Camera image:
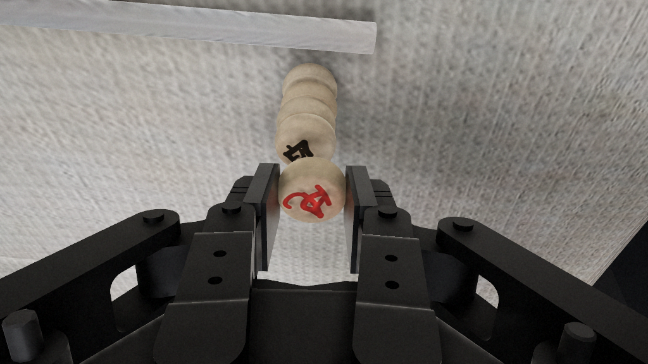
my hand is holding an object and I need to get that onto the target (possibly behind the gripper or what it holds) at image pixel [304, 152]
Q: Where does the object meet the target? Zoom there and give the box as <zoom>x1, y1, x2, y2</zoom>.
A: <zoom>250, 80, 390, 220</zoom>
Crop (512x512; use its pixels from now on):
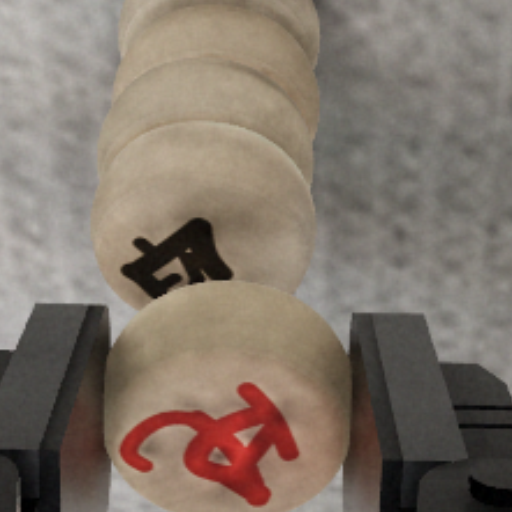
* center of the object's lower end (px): (229, 367)
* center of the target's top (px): (200, 263)
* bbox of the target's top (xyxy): [94, 184, 305, 334]
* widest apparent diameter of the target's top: 211 px
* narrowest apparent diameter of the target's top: 149 px
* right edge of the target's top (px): (306, 272)
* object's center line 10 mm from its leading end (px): (226, 435)
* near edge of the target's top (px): (205, 184)
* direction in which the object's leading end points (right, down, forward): [0.01, -0.65, 0.76]
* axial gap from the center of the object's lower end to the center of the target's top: 19.3 mm
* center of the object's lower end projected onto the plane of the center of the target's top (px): (239, 233)
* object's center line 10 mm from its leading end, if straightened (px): (223, 445)
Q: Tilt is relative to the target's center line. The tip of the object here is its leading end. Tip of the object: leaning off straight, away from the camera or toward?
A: Away
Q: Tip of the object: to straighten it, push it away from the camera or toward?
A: Toward
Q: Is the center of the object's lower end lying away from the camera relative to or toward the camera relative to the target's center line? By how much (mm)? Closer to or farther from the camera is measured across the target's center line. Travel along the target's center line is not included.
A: toward, 5.1 mm
